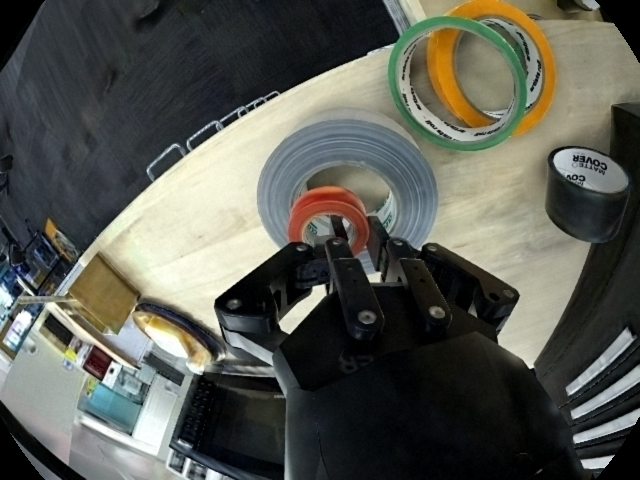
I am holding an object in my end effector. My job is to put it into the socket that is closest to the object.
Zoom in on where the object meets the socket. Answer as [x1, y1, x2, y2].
[220, 70, 450, 300]
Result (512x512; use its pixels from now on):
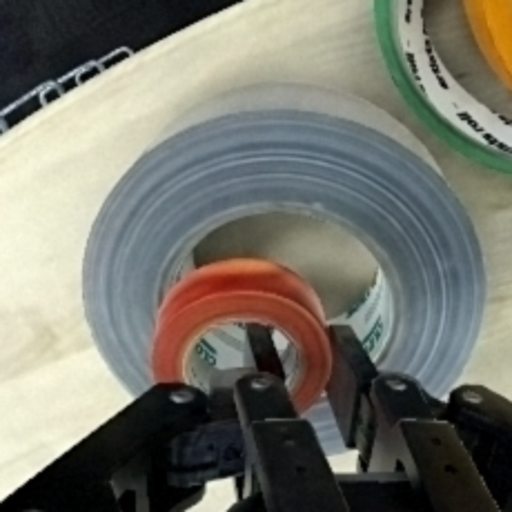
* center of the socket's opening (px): (279, 317)
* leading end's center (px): (240, 332)
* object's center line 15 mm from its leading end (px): (243, 360)
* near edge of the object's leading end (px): (249, 256)
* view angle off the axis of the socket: 34°
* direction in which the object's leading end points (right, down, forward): [-0.02, -0.63, 0.78]
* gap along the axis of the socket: 1.06 cm
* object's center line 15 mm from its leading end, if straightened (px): (235, 361)
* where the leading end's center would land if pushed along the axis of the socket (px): (244, 314)
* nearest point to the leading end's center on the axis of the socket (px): (277, 335)
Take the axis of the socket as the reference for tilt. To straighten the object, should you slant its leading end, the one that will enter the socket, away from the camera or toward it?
toward
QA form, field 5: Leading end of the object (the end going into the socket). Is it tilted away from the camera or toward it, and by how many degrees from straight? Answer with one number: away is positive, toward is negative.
3°
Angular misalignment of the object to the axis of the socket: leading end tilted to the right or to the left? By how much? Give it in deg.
left, 9°
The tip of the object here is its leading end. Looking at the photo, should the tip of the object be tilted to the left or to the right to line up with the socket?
To the right.
